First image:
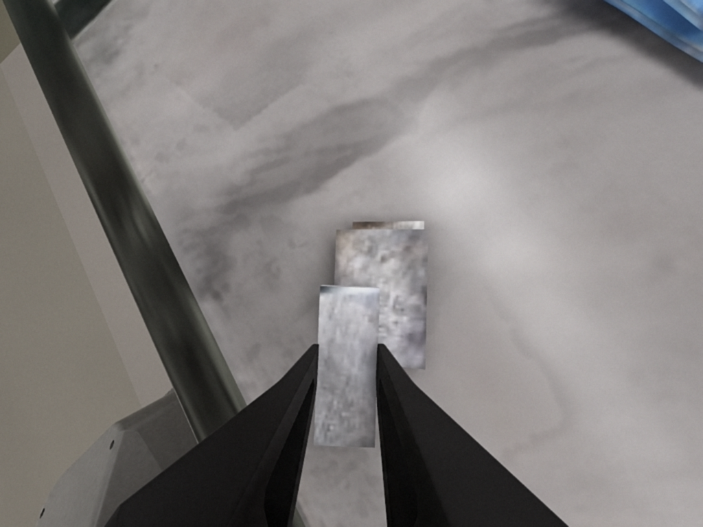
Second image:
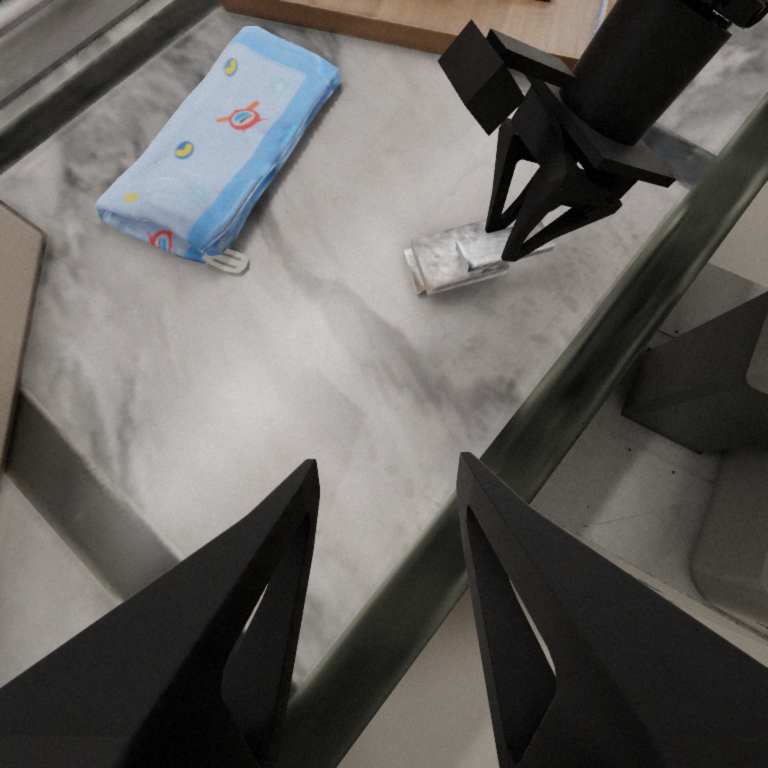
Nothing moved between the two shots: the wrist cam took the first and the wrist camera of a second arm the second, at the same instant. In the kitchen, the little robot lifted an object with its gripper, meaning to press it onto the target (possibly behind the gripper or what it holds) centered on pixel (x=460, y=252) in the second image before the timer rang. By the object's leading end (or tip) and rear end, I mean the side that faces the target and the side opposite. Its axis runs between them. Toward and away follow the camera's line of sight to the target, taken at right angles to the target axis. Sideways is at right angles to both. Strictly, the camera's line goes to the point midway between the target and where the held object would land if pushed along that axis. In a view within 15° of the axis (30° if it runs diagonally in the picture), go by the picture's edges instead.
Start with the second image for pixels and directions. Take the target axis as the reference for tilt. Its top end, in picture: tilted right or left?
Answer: left
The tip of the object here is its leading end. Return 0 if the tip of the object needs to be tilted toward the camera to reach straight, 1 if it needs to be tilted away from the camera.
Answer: 1
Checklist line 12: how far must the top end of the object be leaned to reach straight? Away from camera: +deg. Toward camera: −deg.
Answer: -8.4°
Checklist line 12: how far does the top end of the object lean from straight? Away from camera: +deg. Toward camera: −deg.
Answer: 8.4°
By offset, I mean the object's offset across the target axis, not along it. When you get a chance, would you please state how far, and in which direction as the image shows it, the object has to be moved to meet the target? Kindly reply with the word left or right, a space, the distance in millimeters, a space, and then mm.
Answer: left 33 mm
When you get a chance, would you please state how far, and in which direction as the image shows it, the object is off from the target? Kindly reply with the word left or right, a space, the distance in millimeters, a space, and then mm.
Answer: right 33 mm
